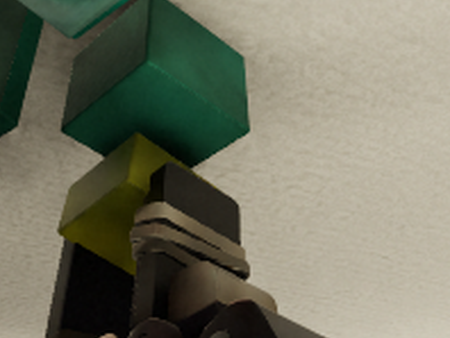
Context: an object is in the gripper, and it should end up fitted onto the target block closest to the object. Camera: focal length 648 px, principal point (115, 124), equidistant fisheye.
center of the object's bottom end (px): (149, 192)
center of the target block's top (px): (154, 132)
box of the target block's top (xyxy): [57, 60, 252, 190]
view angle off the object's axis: 48°
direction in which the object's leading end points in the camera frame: [0.15, -0.66, 0.74]
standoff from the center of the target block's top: 5.9 mm
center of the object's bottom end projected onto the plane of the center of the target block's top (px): (151, 172)
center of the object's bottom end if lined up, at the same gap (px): (153, 152)

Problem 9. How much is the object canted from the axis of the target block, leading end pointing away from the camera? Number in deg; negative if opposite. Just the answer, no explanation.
+7

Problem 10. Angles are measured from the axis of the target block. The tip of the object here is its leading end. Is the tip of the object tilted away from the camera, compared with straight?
Yes

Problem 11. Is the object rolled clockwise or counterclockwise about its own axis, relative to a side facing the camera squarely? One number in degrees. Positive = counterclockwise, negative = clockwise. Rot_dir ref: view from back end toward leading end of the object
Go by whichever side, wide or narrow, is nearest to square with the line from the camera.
-34

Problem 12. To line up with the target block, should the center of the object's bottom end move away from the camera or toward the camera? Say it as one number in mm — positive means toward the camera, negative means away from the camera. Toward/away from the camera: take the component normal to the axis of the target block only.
+14.8

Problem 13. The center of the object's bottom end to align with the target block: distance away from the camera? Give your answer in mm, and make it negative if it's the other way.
-14.8

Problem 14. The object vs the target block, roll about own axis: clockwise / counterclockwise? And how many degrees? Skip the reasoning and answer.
2° counterclockwise

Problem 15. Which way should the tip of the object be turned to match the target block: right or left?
Left

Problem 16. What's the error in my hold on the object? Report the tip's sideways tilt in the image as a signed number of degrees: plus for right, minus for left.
4°
